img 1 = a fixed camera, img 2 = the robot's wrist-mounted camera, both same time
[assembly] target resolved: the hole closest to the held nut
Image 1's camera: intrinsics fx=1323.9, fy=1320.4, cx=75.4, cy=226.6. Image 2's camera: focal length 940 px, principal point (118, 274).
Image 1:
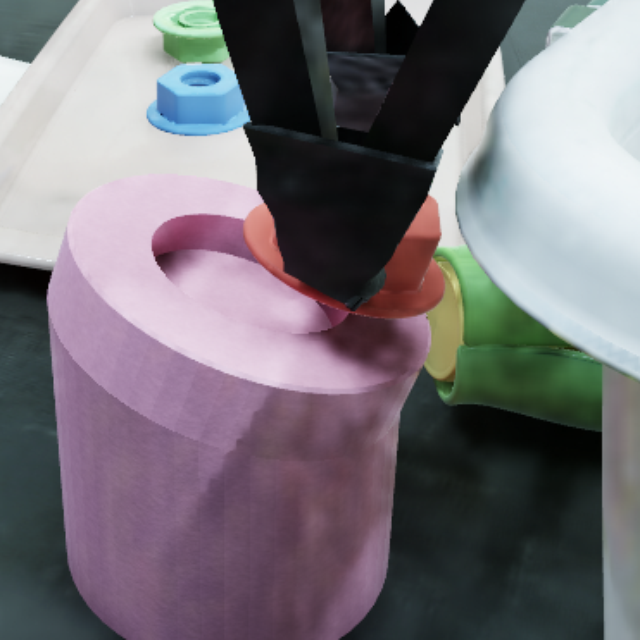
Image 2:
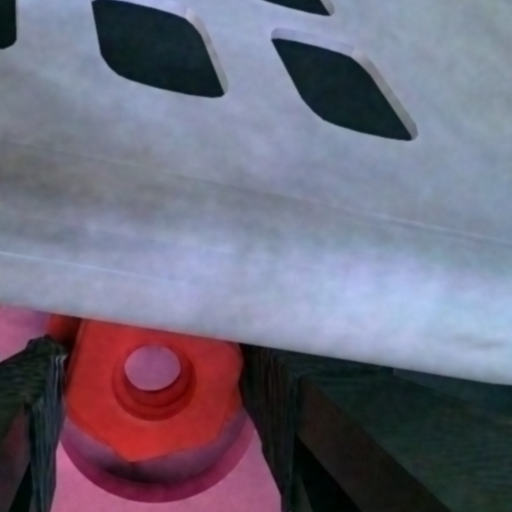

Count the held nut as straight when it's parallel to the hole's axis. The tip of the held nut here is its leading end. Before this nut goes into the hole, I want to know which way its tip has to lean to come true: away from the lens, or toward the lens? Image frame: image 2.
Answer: Away from the lens
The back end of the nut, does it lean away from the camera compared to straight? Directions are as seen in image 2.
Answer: Yes
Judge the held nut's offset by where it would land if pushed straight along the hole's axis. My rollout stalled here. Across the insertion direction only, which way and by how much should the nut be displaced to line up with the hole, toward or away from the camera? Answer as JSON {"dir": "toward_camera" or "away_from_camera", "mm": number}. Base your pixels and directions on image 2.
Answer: {"dir": "away_from_camera", "mm": 13.3}
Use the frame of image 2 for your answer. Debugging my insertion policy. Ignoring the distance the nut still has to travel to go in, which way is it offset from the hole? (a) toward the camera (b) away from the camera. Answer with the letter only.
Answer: a
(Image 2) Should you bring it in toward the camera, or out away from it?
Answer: Out away from it
